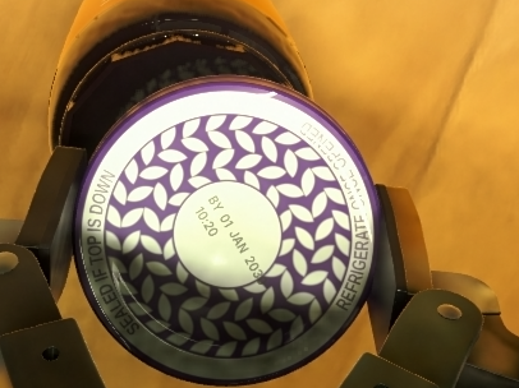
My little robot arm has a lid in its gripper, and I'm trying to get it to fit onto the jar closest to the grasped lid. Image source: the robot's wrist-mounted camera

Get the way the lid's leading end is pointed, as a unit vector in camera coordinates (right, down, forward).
[-0.01, -0.07, 1.00]
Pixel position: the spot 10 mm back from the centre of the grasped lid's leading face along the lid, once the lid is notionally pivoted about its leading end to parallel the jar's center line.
[230, 246]
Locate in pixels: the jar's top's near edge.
[169, 41]
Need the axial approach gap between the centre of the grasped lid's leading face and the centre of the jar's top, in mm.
15.9 mm
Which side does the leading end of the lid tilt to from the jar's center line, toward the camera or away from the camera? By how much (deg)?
Away, 13.0 degrees
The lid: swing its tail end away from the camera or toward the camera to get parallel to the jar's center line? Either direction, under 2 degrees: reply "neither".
Away
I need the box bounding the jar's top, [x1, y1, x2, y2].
[58, 42, 311, 276]
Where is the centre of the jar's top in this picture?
[186, 164]
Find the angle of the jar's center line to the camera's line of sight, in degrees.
22.2 degrees
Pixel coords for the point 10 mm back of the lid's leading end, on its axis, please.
[227, 236]
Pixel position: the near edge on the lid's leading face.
[209, 75]
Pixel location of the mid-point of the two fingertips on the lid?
[230, 186]
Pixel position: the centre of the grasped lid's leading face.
[227, 225]
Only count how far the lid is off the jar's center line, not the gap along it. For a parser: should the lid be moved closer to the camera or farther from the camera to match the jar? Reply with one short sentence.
It should be moved closer to the camera.
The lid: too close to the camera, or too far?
Too far
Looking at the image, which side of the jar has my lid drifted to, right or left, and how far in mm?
Right, 7.5 mm
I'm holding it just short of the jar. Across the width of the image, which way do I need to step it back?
To the left.
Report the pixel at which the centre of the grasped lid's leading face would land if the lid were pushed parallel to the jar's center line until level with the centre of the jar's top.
[222, 195]
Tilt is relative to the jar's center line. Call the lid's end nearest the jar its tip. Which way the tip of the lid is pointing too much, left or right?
It points too much to the right.
